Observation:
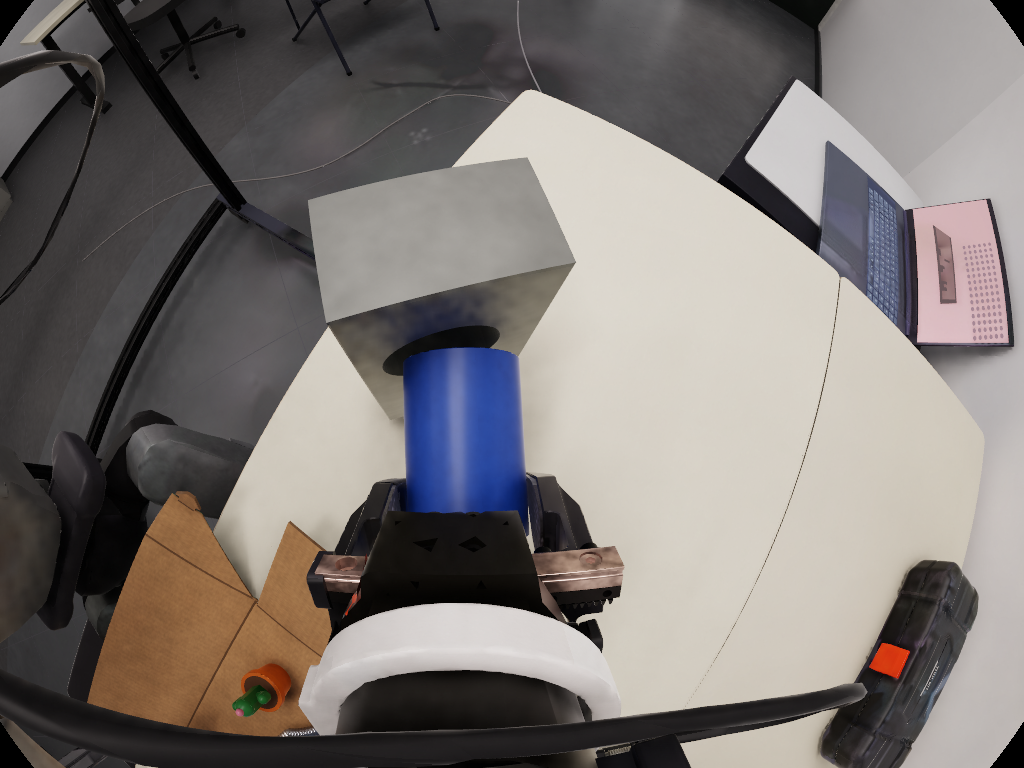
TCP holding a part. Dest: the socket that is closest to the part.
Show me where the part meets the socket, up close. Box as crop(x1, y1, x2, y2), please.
crop(300, 220, 590, 510)
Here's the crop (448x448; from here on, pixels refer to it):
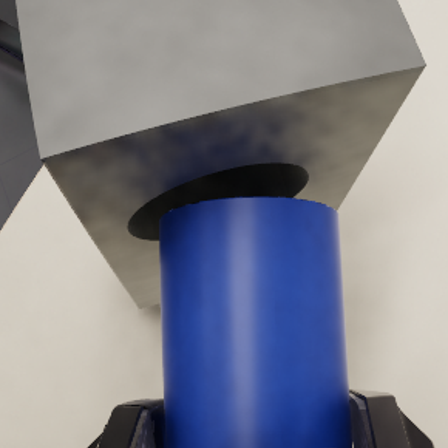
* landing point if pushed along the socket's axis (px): (242, 197)
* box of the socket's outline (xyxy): [127, 163, 308, 240]
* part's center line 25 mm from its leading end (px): (252, 309)
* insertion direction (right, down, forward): [-0.32, -0.93, 0.18]
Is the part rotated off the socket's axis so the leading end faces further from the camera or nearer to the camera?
nearer
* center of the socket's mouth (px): (219, 205)
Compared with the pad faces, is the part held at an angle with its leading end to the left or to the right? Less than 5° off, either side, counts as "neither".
neither
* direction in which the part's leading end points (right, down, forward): [-0.06, -0.98, 0.17]
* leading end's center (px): (249, 219)
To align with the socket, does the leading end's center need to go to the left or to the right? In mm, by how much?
6.8 mm left
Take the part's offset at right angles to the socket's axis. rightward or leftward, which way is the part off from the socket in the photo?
rightward
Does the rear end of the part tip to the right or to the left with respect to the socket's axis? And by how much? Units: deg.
15° left
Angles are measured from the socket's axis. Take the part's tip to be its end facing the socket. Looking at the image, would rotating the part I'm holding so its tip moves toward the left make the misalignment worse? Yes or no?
No
